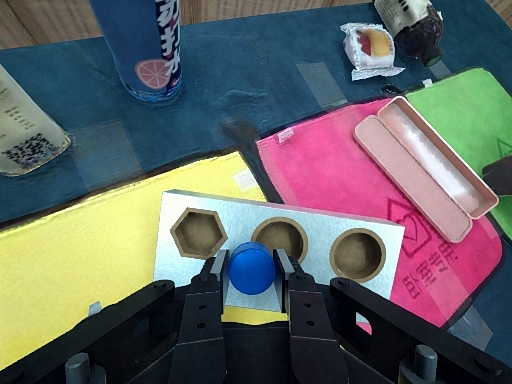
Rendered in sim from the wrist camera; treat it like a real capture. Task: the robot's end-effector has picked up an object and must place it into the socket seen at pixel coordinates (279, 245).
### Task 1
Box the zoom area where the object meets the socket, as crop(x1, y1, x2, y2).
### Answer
crop(130, 180, 330, 380)
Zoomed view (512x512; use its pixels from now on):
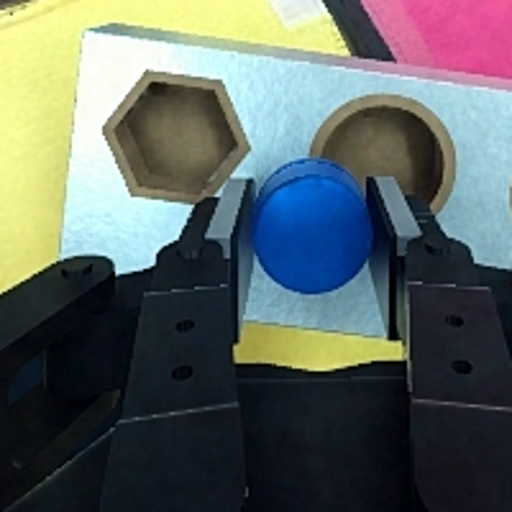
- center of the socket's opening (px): (382, 167)
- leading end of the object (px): (310, 212)
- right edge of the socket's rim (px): (444, 156)
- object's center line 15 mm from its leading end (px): (311, 233)
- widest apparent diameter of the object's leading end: 112 px
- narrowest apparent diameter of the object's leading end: 110 px
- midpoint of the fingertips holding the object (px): (311, 224)
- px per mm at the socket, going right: 3.6
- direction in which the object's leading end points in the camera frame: [-0.03, -0.02, 1.00]
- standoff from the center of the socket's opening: 5 mm
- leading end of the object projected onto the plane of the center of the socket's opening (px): (310, 205)
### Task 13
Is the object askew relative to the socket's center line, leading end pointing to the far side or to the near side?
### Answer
far side
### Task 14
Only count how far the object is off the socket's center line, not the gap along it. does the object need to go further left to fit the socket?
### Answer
no
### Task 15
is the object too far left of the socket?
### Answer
yes
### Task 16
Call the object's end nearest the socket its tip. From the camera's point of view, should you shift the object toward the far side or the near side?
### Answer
The near side
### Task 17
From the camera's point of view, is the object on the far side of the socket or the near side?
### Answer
The far side
